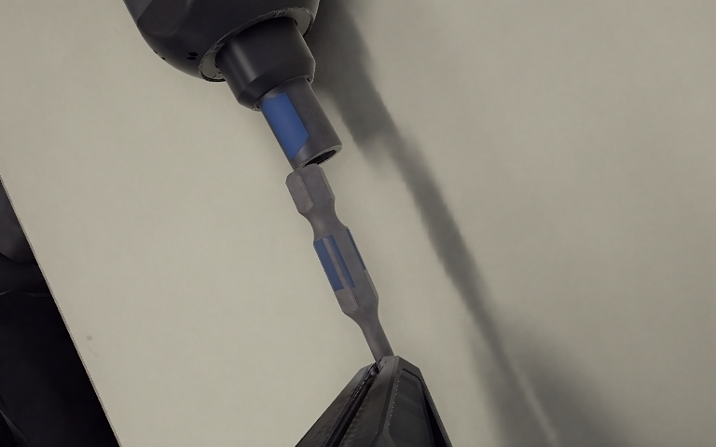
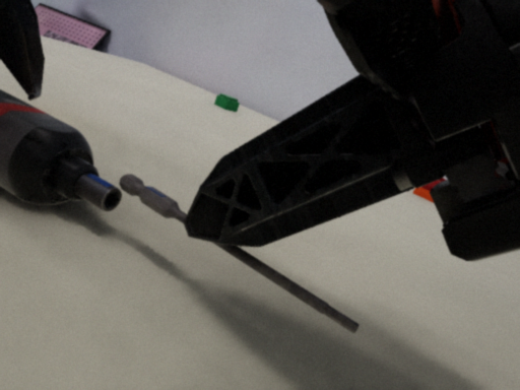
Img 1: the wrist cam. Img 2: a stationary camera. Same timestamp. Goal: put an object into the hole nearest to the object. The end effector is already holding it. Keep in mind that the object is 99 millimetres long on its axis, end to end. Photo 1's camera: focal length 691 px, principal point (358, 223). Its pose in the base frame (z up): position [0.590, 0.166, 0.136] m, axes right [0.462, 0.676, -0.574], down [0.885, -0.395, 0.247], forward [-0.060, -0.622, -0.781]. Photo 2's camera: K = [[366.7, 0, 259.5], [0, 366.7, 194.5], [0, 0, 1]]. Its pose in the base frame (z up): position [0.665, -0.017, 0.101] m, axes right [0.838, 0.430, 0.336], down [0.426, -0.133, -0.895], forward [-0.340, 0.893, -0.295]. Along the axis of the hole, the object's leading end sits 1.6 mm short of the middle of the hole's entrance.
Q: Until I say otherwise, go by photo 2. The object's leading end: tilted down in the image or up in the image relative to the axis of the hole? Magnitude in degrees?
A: 3° up
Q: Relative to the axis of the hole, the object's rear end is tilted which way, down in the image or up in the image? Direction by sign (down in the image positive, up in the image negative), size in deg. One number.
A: 3
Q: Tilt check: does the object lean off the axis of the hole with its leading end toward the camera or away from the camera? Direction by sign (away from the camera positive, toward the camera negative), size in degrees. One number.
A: 5
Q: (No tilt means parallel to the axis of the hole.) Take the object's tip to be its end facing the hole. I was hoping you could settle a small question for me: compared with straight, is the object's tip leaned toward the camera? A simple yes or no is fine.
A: No
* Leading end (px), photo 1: (301, 169)
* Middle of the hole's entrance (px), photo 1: (319, 159)
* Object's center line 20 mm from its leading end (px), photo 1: (348, 275)
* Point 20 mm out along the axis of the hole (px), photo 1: (371, 254)
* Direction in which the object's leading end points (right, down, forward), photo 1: [-0.40, -0.91, 0.01]
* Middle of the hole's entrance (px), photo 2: (112, 200)
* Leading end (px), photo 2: (125, 180)
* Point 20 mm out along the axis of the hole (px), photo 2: (150, 222)
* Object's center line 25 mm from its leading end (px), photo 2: (170, 209)
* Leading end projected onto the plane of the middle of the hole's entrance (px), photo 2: (122, 178)
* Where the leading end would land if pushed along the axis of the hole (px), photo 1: (296, 161)
